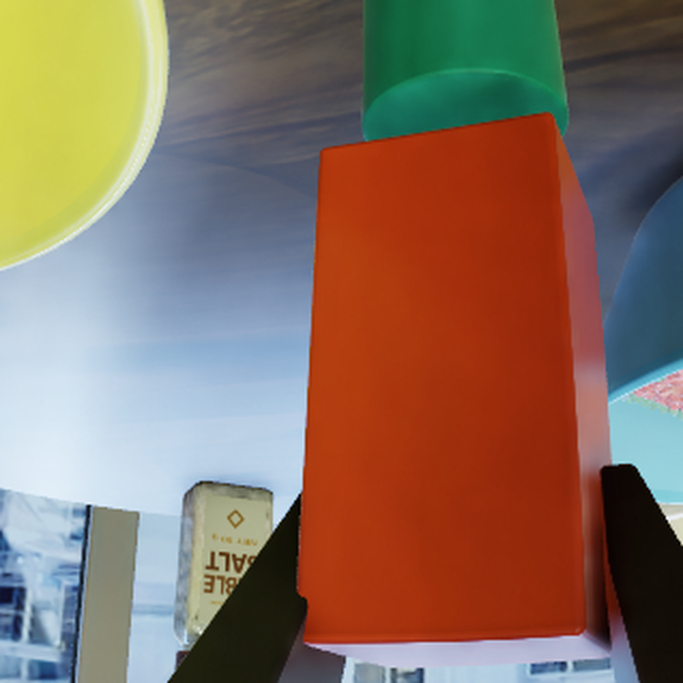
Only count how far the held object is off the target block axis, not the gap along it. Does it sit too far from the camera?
No.

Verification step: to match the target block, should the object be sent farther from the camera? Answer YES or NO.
YES

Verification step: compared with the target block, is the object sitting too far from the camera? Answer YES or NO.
NO

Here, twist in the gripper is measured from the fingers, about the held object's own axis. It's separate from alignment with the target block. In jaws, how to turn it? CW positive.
+10°
